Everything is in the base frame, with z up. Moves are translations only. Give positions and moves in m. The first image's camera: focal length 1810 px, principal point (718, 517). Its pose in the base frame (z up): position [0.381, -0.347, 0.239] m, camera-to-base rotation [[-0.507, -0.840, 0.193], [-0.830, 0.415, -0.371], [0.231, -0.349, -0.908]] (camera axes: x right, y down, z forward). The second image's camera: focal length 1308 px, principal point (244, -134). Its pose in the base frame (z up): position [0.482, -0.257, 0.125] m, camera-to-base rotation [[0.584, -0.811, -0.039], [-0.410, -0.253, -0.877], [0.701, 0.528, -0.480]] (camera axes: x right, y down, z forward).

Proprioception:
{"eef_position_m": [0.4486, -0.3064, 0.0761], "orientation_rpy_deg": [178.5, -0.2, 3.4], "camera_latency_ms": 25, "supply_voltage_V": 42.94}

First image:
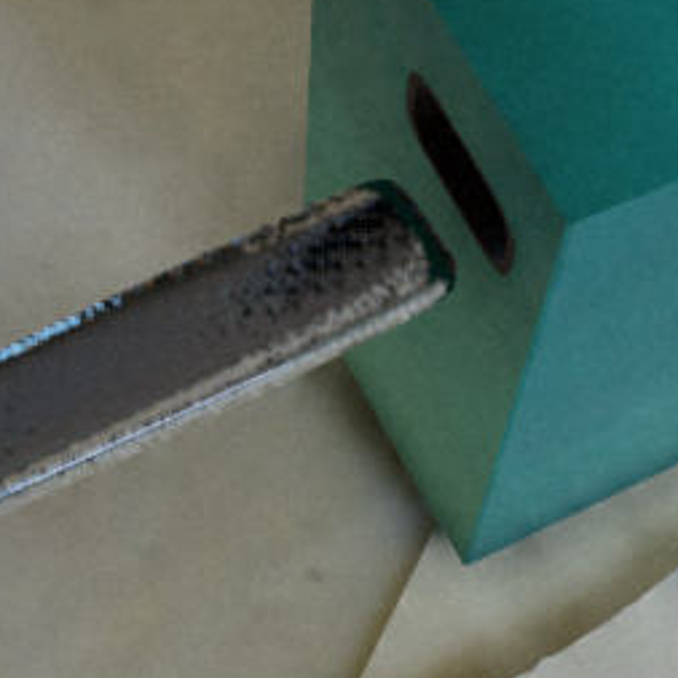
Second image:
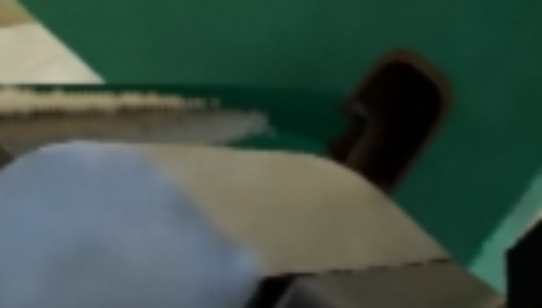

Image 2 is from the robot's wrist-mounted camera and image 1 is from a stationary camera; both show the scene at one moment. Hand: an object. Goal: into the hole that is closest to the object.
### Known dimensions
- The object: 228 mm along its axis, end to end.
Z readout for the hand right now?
0.0761 m
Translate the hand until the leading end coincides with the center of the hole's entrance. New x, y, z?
[0.4522, -0.3113, 0.0779]
